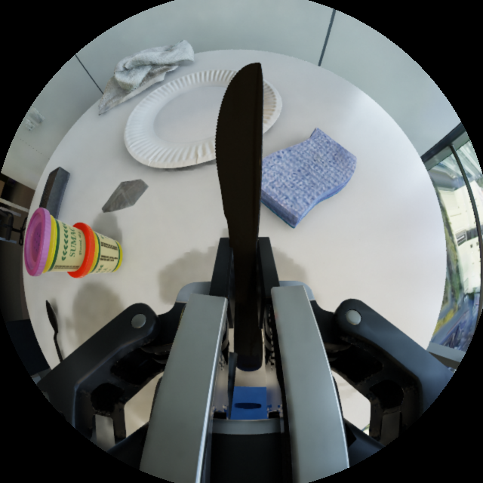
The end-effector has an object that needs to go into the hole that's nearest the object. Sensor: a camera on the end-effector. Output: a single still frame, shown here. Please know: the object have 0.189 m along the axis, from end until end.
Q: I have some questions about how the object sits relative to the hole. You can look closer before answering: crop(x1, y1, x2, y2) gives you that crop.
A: crop(200, 310, 330, 440)
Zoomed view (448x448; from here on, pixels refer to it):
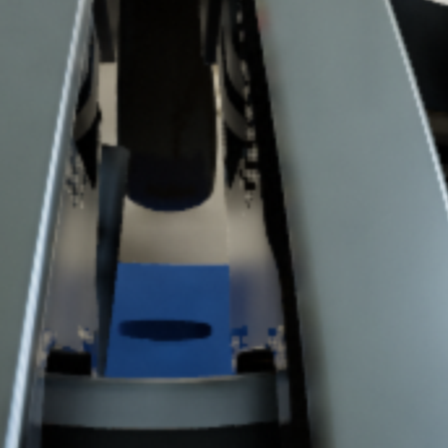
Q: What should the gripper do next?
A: Move the object 21.4 mm toward the camera. Then guide it straight in.
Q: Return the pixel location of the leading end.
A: [167, 208]
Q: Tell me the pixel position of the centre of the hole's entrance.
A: [164, 330]
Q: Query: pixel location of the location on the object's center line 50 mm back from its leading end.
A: [167, 63]
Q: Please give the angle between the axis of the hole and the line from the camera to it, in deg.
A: 19°
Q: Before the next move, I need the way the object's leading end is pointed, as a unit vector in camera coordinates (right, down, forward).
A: [0.03, 0.96, 0.29]
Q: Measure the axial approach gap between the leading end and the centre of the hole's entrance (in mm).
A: 27.1 mm
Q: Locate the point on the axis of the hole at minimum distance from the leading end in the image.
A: [165, 290]
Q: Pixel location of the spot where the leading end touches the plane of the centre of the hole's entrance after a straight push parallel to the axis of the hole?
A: [166, 258]
